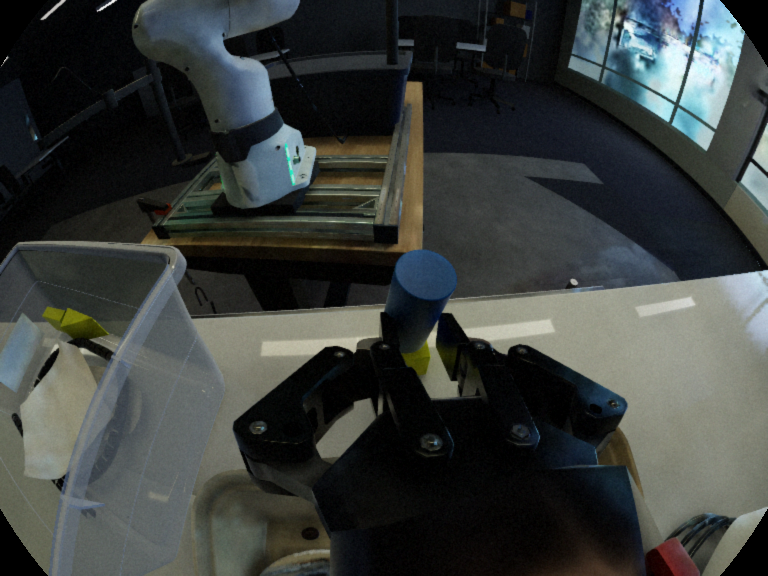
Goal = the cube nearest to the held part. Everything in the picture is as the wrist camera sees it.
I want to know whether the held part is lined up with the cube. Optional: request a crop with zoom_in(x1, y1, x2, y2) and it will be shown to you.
zoom_in(280, 240, 470, 430)
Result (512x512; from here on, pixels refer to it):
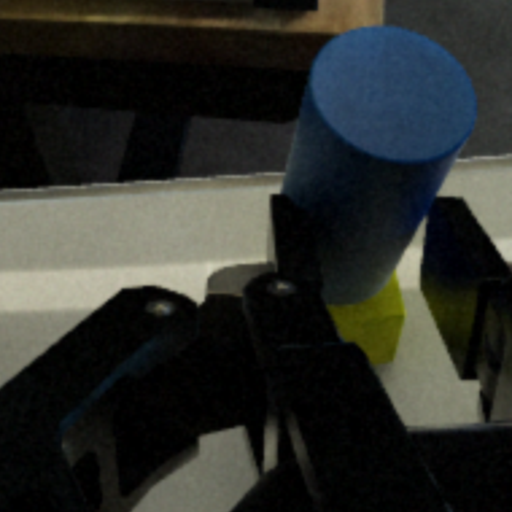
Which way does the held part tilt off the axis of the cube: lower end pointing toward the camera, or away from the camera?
Away
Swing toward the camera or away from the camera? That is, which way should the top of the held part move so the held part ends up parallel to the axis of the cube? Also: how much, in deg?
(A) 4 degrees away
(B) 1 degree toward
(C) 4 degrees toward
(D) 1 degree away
A
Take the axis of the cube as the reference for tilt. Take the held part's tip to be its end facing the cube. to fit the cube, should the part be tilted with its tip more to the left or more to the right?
right
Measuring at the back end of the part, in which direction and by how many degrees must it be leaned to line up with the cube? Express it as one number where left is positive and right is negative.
+9°
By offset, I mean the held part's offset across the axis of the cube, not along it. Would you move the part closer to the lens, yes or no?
Yes
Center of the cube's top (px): (336,271)
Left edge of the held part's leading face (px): (269,237)
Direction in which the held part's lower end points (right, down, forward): [-0.13, 0.56, 0.82]
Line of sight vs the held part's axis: 28 degrees
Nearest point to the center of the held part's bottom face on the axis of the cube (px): (337,262)
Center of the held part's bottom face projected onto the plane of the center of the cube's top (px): (333,256)
